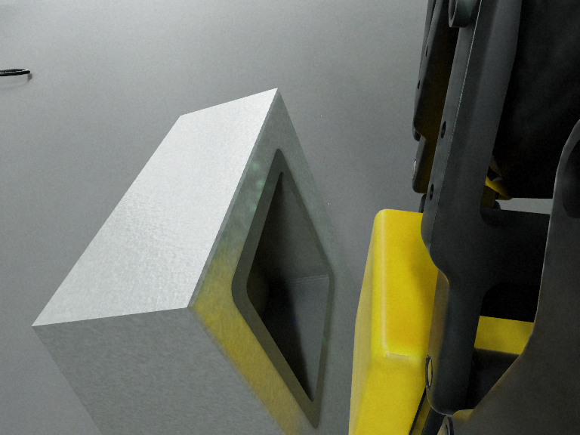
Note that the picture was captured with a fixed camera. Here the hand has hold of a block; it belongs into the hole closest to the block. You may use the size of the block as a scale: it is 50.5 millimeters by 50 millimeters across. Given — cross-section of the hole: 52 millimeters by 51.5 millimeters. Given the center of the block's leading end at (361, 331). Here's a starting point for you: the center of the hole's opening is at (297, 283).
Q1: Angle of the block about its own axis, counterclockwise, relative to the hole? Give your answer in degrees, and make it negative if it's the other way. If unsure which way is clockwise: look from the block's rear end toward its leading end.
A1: -2

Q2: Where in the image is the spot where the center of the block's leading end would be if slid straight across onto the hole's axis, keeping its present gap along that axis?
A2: (359, 274)

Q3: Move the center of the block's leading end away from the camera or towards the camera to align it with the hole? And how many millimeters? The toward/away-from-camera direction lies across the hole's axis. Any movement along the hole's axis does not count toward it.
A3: 7.7 mm away

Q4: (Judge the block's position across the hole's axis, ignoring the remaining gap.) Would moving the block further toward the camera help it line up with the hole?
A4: No

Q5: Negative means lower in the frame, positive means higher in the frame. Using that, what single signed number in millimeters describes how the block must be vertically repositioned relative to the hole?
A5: +15.6 mm

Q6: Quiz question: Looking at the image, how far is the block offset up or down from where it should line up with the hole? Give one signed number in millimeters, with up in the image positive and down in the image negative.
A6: -15.6 mm

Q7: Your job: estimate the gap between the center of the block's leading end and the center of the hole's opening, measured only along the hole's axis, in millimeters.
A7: 19.6

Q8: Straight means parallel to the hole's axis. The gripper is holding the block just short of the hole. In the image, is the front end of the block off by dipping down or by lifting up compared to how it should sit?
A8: up

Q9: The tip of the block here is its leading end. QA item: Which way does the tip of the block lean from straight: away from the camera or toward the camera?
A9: The tip leans 17° toward the camera.

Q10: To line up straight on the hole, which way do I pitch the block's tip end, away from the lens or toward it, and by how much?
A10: Away from the lens, 17°
